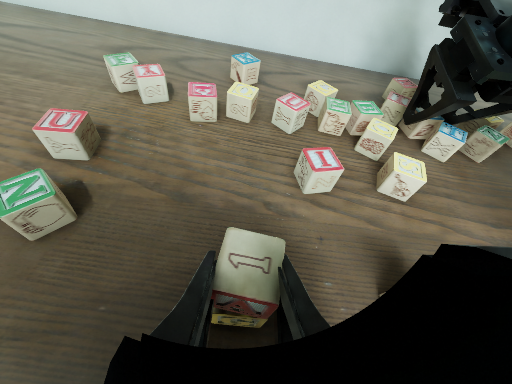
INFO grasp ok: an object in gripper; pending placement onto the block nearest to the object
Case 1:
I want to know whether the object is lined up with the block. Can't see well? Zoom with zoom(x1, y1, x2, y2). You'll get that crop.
zoom(200, 240, 310, 350)
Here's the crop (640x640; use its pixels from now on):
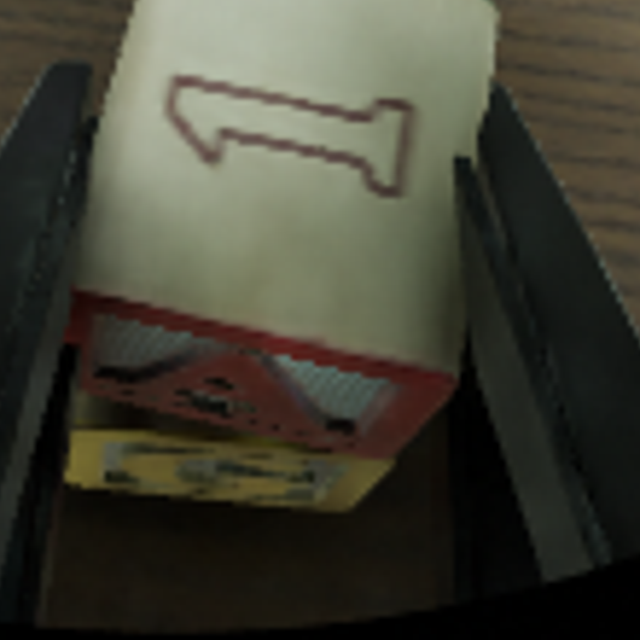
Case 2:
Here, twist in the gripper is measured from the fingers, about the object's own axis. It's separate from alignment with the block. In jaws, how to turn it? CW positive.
-10°
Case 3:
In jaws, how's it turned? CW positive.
+10°
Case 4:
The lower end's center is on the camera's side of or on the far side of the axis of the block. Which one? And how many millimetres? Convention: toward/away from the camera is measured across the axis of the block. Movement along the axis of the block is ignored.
0.7 mm to the far side
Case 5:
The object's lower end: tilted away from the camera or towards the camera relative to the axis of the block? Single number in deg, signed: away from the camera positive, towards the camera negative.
-1
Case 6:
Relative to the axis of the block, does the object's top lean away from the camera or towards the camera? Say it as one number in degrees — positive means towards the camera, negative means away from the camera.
-1
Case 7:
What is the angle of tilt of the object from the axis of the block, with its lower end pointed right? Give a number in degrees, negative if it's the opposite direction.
0
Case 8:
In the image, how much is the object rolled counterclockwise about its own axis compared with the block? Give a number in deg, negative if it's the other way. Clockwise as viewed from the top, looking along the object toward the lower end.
-7
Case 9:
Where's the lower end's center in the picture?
(256, 250)
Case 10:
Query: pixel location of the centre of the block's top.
(249, 264)
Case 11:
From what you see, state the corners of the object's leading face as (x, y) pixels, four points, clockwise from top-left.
(148, 67), (427, 133), (382, 464), (57, 387)
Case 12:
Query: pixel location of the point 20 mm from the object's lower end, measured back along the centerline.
(282, 173)
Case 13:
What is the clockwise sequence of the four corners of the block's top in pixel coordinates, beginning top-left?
(122, 90), (405, 124), (396, 462), (65, 429)
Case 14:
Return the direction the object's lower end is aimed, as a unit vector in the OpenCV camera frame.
[-0.15, 0.62, 0.77]
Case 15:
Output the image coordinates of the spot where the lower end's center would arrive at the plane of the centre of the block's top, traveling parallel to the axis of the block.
(254, 257)
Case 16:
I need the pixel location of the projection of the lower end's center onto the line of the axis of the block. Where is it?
(252, 257)
